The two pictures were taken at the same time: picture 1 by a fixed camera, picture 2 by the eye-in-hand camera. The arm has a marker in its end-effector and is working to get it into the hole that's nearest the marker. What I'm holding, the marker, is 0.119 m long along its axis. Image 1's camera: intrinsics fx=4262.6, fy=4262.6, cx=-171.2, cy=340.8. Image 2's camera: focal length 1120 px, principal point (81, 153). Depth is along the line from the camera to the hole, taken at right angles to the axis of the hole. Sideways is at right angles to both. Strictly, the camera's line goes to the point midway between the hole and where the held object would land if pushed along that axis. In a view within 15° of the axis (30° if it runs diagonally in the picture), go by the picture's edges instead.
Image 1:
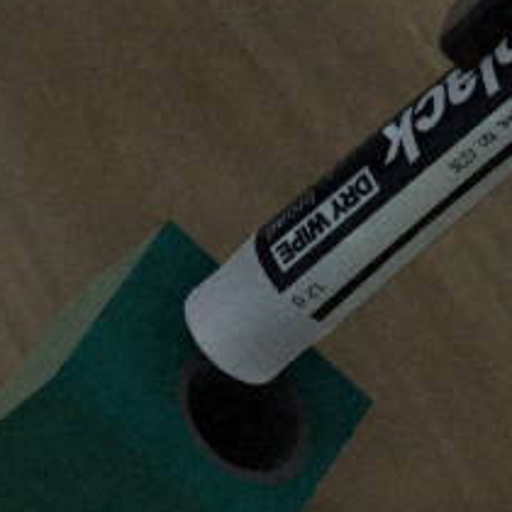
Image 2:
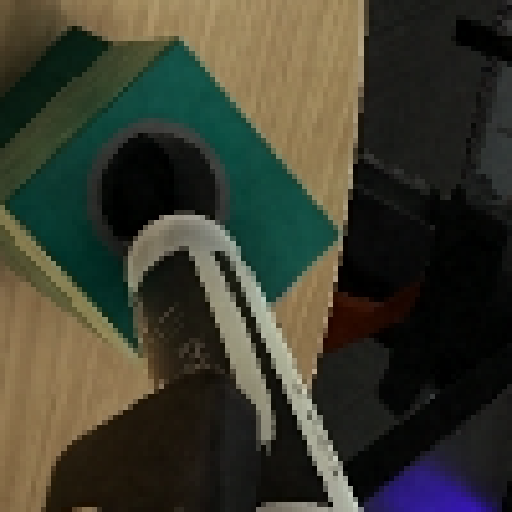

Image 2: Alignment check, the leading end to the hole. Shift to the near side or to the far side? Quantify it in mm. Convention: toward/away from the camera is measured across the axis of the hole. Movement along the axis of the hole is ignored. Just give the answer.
6 mm to the near side
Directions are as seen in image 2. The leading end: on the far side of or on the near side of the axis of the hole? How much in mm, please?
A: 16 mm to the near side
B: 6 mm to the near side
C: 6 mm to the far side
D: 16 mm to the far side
C
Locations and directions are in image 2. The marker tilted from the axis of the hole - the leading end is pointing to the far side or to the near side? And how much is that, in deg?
9.3° to the far side
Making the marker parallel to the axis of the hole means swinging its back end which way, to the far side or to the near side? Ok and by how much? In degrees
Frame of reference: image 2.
9.3° to the far side
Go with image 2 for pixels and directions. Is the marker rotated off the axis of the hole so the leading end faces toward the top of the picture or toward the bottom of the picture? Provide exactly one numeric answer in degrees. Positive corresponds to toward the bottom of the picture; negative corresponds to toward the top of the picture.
-14.9
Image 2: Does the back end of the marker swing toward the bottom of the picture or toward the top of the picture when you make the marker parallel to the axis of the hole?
Up
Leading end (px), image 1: (228, 337)
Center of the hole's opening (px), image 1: (243, 414)
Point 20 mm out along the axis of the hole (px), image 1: (310, 365)
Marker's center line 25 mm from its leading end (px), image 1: (333, 247)
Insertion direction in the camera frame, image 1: [-0.44, 0.39, 0.81]
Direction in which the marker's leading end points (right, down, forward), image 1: [-0.58, 0.55, 0.60]
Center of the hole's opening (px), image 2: (161, 193)
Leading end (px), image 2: (184, 266)
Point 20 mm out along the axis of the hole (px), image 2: (208, 207)
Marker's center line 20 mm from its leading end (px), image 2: (201, 316)
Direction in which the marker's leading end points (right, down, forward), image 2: [-0.03, -0.25, 0.97]
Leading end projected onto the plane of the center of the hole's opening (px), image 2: (174, 262)
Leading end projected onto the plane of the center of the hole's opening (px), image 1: (213, 349)
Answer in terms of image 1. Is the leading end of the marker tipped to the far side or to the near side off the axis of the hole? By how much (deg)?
17.2° to the near side
